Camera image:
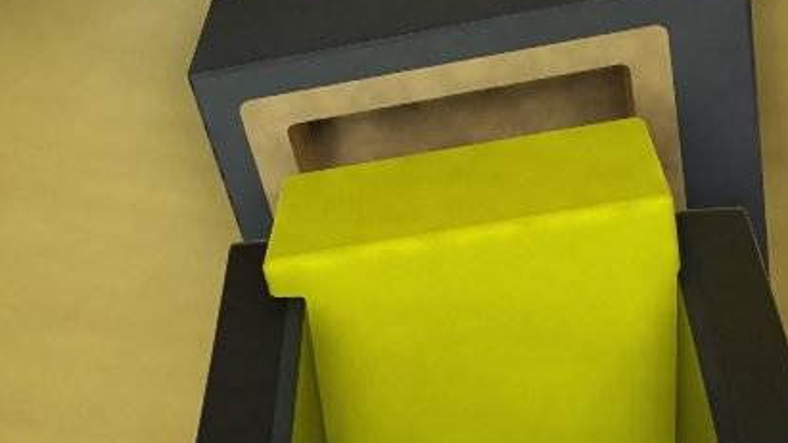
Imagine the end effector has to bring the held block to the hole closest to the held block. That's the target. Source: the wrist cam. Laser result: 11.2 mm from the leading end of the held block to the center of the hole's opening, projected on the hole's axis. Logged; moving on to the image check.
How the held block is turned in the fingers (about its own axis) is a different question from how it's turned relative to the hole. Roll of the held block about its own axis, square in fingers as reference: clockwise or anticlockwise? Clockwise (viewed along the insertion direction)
Anticlockwise
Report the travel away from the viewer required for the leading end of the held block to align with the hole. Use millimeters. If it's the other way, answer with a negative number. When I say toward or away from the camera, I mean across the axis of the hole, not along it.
+0.5
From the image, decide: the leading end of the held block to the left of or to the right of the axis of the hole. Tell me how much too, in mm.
Right, 0.1 mm
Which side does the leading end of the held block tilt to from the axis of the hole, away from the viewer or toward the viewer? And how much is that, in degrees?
Away, 6 degrees
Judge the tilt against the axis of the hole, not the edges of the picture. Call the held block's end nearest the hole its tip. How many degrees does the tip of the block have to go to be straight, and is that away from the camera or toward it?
6°, toward the camera
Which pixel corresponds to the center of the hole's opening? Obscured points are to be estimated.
(481, 216)
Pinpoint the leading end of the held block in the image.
(486, 275)
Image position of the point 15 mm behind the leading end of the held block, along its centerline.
(492, 361)
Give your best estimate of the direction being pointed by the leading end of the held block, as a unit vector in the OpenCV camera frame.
[-0.02, -0.50, 0.87]
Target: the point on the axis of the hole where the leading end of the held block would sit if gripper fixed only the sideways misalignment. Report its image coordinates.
(485, 280)
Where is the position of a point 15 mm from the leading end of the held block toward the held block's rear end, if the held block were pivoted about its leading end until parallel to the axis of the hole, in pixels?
(492, 377)
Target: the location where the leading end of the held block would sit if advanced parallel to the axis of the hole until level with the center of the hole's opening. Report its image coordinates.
(482, 212)
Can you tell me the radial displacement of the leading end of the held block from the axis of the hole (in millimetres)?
0.5 mm
